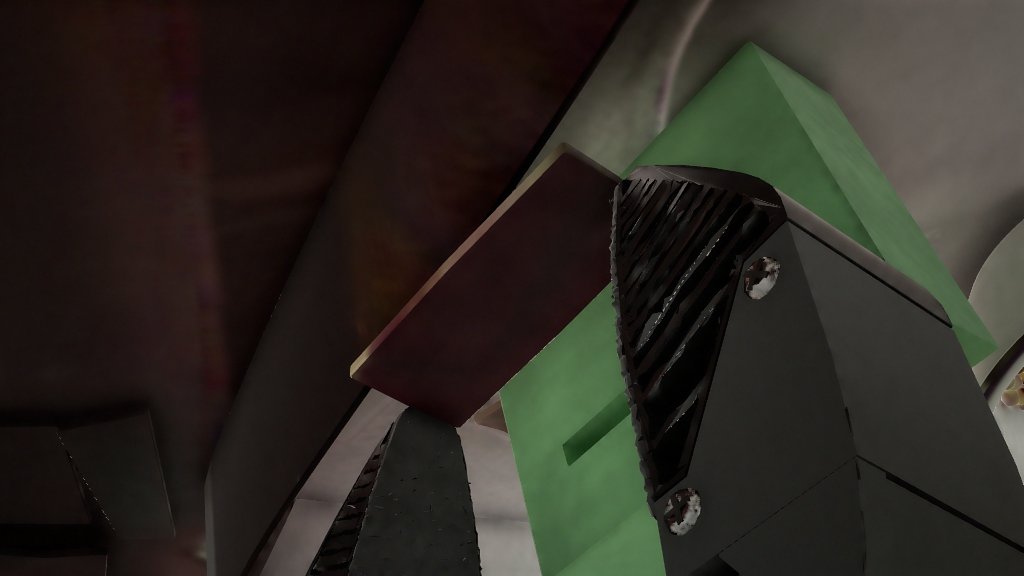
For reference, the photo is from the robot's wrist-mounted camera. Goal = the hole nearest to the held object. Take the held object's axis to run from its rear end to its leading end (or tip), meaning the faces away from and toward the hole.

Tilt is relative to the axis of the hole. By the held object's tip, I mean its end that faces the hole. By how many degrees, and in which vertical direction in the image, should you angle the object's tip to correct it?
7° up
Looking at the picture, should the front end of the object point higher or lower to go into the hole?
higher
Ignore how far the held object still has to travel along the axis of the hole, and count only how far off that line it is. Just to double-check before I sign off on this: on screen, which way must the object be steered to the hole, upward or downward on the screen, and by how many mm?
Upward, 1.4 mm
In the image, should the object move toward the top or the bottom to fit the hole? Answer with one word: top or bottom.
top
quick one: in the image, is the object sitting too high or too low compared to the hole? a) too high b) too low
b
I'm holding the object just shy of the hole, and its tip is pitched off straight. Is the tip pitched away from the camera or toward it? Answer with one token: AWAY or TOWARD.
TOWARD
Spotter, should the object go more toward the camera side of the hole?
No
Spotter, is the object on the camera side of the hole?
Yes
